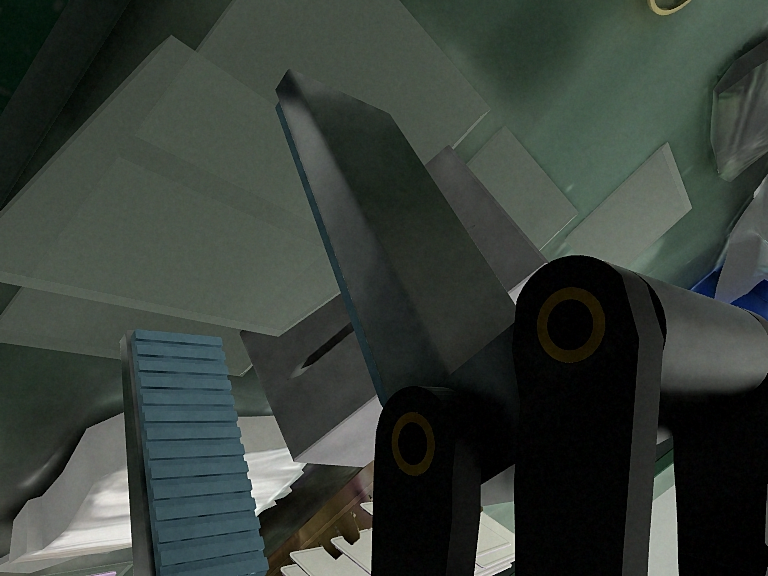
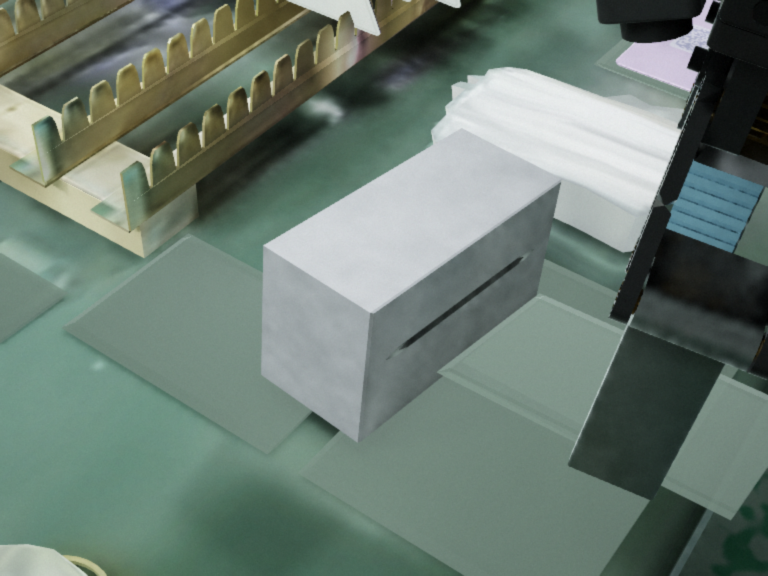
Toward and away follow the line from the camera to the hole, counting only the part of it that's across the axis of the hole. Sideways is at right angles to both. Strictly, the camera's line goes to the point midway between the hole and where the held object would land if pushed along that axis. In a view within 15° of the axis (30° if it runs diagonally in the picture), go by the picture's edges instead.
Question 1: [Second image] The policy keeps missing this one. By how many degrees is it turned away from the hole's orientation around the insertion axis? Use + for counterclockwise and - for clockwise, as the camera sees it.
-8.4°
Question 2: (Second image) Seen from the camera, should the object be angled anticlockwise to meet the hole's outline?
Yes
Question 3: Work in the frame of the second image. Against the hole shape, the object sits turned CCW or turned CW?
CW
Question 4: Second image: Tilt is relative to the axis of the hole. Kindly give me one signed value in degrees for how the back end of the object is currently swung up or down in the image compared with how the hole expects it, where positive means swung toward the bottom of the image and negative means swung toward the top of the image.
-5.4°
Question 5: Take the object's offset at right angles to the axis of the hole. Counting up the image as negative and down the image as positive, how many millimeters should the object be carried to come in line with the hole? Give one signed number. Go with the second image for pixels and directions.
-3.7 mm
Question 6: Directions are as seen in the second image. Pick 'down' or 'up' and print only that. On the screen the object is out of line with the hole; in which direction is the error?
down
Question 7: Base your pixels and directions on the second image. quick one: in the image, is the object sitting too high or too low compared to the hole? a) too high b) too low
b
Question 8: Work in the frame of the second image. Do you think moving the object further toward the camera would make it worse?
No
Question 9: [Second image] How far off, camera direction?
1.1 mm too far from the camera.
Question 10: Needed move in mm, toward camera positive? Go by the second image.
1.1 mm
